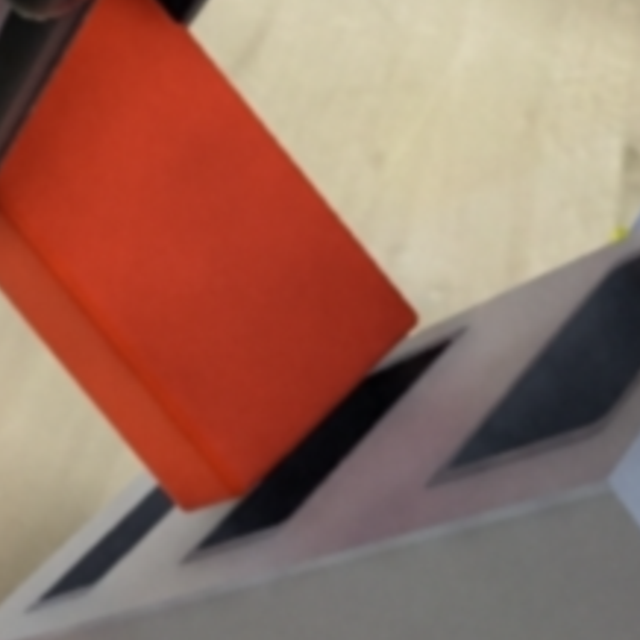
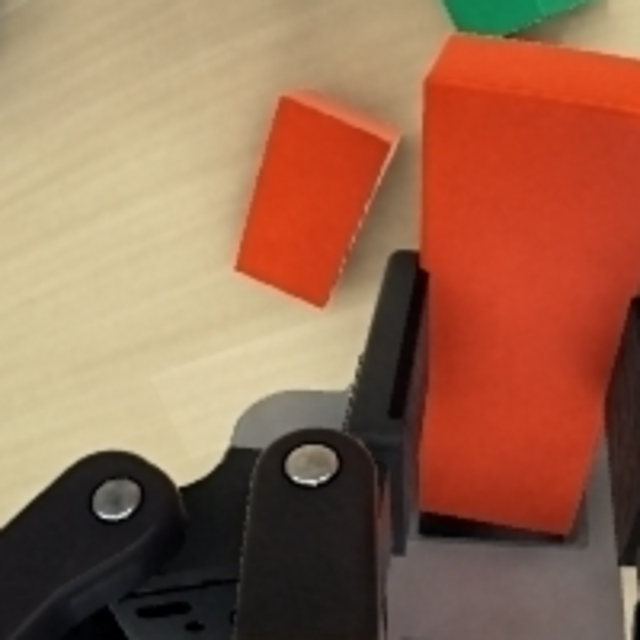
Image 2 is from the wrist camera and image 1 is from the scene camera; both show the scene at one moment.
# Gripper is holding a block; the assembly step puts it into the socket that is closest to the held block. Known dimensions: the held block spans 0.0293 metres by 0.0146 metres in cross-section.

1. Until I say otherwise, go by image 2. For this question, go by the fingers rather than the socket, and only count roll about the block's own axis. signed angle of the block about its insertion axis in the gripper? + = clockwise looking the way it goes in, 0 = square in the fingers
+7°
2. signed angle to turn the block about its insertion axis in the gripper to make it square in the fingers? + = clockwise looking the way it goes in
-7°
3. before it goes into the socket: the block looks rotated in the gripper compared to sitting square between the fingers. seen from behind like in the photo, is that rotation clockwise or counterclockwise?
clockwise
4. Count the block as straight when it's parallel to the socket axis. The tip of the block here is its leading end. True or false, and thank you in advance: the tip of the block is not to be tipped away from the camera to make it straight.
False
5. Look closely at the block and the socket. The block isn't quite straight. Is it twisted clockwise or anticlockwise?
clockwise
